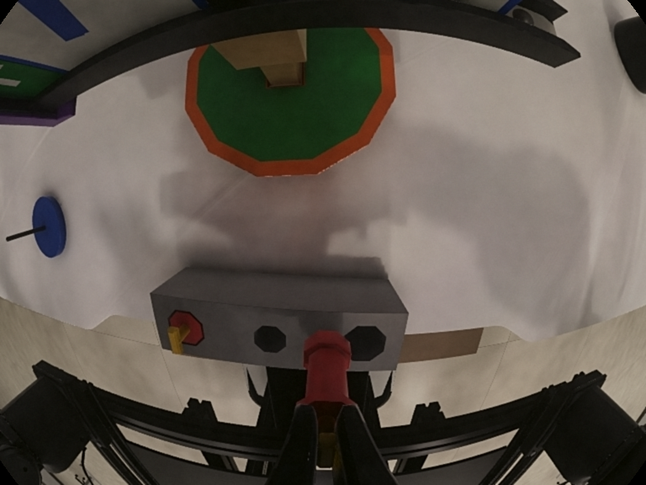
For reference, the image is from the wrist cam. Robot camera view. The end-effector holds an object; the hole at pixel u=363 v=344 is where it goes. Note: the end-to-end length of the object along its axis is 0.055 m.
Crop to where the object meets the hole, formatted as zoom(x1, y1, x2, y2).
zoom(170, 185, 470, 485)
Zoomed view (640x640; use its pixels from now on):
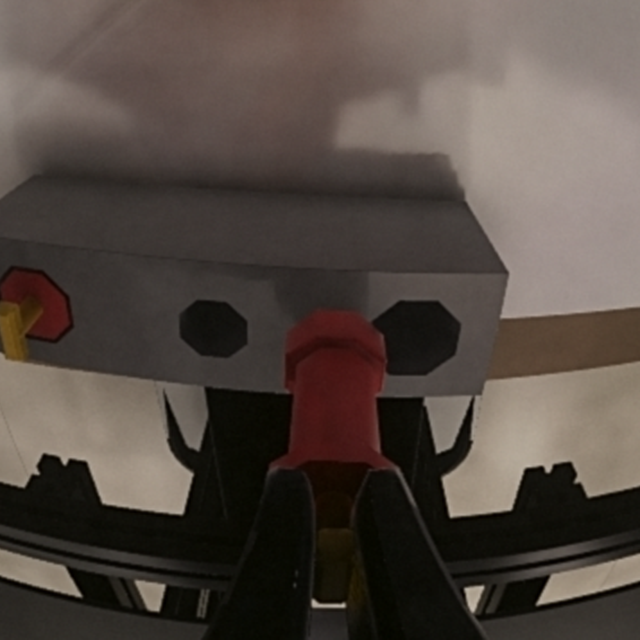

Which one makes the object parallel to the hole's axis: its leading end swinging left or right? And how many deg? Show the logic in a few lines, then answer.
Leading end at (334, 346)
50 mm back along its center line: (333, 556)
If it were straight, that would be at (337, 554)
The difference has a component of 4.6 px left
At about 7.53 px/mm, that's 4.6 / 7.53 = 0.6 mm
Its rear end leans asin(0.6 / 50) = 1° that way, so its leading end points right
Answer: Left, 1 degree

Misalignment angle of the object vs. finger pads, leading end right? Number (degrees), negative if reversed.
1

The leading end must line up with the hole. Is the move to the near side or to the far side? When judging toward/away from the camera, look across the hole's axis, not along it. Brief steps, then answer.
Leading end at (334, 346), hole at (413, 339)
Gap along the axis ≈ 13.3 mm
Pushed straight in, it lands at (333, 311)
Its miss has a component of 38.4 px to the near side
Scale that way ≈ 3.59 px/mm
Offset = 38.4 / 3.59 = 10.7 mm
Answer: Far side

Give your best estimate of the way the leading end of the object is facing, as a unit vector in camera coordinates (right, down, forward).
[0.01, -0.24, 0.97]

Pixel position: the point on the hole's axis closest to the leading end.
(421, 375)

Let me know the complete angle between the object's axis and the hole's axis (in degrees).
1 degree
